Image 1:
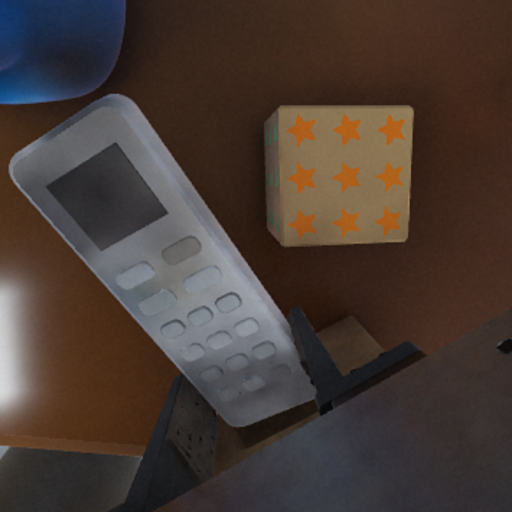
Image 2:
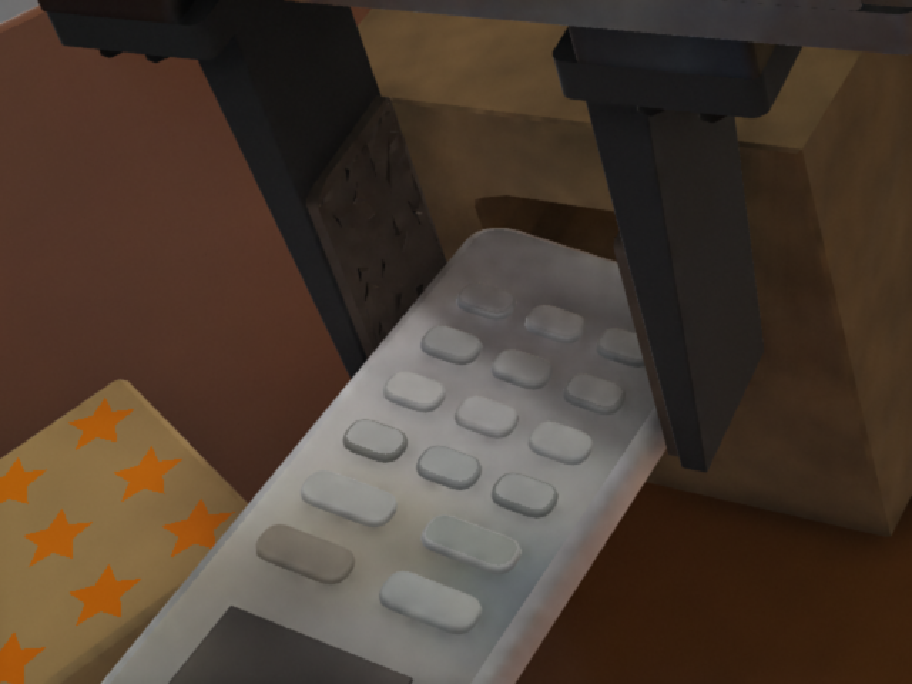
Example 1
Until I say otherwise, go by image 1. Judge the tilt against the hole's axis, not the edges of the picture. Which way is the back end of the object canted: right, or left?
It's canted left.

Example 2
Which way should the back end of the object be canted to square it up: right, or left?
It should be canted right.

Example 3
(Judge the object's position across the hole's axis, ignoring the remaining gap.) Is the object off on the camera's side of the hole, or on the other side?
the other side

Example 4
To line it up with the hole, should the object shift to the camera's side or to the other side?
the camera's side

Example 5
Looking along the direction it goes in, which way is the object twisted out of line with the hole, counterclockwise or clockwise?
It's twisted 14.7° clockwise out of line.

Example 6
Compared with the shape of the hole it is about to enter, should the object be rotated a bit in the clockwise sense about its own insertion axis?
No

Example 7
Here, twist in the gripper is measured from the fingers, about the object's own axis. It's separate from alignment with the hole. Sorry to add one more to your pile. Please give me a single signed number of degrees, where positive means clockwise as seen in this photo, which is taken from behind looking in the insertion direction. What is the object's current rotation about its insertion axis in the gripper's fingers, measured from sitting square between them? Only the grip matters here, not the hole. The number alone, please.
12.0

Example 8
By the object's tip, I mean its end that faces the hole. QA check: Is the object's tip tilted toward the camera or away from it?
The tip is tilted 10.4° away from the camera.

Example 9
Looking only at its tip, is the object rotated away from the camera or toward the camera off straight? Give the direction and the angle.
Away from the camera, 10.4°
